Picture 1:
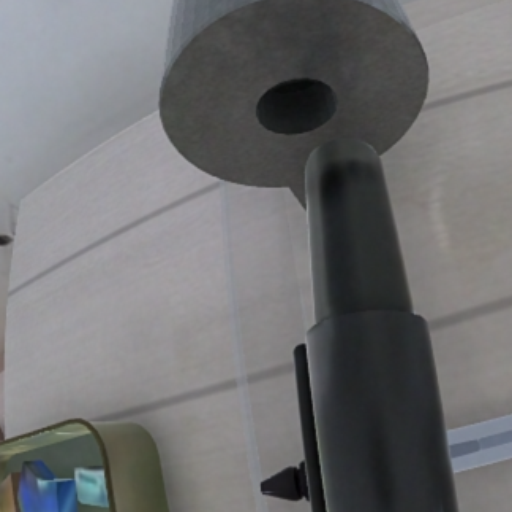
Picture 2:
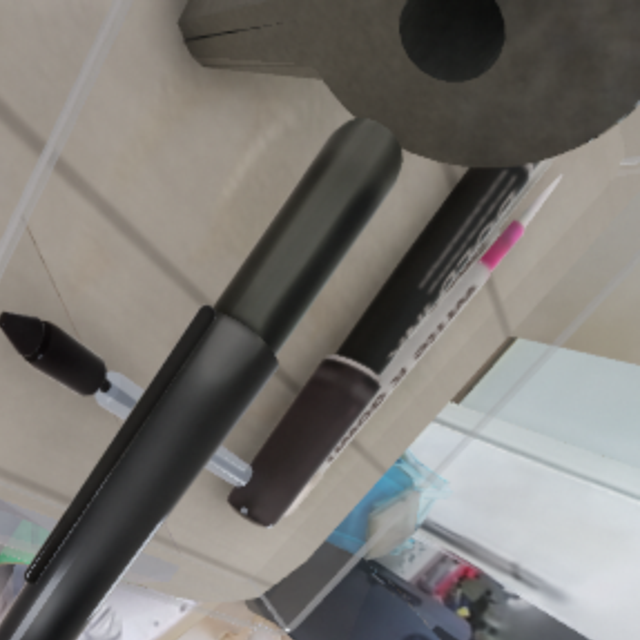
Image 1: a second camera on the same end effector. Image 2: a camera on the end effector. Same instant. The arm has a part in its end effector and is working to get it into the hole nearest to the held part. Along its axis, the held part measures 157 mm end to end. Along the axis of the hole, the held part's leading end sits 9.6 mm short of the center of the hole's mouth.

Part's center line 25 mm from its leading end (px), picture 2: [264, 302]
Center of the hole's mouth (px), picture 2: [449, 34]
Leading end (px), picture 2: [372, 145]
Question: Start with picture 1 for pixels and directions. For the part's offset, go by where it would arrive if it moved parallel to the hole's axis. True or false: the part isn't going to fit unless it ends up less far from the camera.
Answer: True
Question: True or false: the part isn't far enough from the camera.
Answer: False
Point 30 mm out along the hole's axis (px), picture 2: [290, 266]
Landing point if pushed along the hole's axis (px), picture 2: [422, 72]
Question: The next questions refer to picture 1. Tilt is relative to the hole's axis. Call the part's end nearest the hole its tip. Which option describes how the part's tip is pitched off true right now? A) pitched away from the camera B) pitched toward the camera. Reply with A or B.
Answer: A
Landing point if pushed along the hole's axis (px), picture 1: [332, 116]
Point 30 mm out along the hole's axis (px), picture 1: [323, 256]
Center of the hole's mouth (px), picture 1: [296, 108]
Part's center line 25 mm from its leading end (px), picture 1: [359, 287]
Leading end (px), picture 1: [341, 155]
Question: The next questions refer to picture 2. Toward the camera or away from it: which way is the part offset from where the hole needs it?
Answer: Away
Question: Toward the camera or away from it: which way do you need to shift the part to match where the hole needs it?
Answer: Toward
